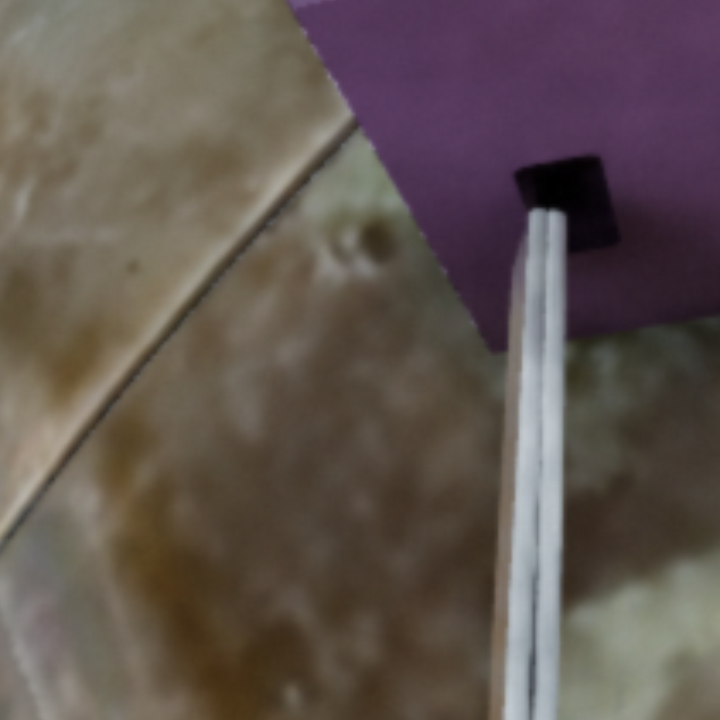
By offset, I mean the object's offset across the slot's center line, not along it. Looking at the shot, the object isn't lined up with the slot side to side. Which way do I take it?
Right
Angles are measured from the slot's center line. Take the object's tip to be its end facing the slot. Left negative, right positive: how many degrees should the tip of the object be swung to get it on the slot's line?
-8°
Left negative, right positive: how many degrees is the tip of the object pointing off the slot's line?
8°
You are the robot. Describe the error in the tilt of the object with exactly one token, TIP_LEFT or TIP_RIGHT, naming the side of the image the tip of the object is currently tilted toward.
TIP_RIGHT
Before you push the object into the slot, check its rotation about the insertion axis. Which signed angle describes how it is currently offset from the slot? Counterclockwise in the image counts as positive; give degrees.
-19°
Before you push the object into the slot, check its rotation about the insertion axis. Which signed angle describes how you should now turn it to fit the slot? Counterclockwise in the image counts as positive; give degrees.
+19°
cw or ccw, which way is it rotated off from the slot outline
cw
